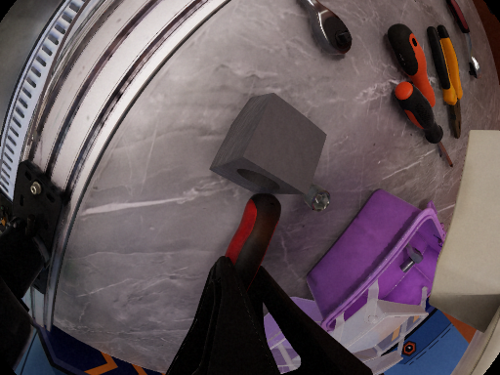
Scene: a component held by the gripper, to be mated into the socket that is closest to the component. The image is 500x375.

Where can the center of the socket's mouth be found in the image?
(258, 179)

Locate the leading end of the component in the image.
(269, 195)

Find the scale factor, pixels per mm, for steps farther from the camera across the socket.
0.5

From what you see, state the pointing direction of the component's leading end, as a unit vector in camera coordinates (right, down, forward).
[0.38, -0.89, 0.25]

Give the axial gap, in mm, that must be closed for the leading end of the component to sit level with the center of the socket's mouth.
4.0 mm

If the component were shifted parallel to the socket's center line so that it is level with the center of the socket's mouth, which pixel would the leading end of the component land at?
(272, 188)

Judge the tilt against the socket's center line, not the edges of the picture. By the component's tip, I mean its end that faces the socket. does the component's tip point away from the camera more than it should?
yes

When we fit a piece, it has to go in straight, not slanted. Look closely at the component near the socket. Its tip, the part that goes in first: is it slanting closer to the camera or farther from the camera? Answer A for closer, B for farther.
B

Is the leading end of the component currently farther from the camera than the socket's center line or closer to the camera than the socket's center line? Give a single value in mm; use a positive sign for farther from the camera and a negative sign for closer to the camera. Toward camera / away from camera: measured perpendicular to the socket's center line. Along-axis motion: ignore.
7.2

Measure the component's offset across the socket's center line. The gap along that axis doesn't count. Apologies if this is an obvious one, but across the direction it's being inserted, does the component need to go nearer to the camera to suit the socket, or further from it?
nearer
